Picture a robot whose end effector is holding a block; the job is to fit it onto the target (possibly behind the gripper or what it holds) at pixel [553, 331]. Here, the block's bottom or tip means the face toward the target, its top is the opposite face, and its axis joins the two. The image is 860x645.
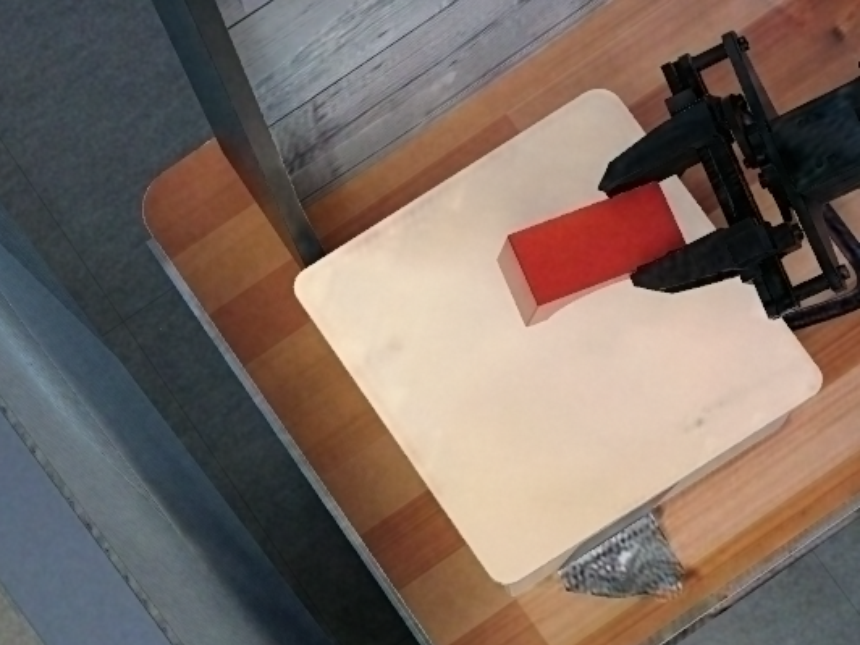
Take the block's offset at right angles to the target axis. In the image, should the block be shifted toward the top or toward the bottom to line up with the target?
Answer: Toward the bottom
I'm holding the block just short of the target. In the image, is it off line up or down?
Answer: up
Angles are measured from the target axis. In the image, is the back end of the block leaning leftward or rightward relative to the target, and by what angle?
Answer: Rightward, 10.4°
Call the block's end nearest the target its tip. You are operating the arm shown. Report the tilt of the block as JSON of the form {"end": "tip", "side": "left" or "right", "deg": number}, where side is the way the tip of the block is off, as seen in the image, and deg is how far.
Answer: {"end": "tip", "side": "left", "deg": 10.4}
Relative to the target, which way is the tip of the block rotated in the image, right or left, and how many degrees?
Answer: Left, 10.4 degrees
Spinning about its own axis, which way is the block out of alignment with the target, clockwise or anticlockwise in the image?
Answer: It's out clockwise.
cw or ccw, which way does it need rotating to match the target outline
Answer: ccw
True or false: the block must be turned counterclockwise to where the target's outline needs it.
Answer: True
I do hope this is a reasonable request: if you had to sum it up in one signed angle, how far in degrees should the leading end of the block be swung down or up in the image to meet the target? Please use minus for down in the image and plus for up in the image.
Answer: +3.4°
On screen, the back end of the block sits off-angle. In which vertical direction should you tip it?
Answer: Down
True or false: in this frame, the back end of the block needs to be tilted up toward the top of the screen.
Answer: False
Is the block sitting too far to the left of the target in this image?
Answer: No
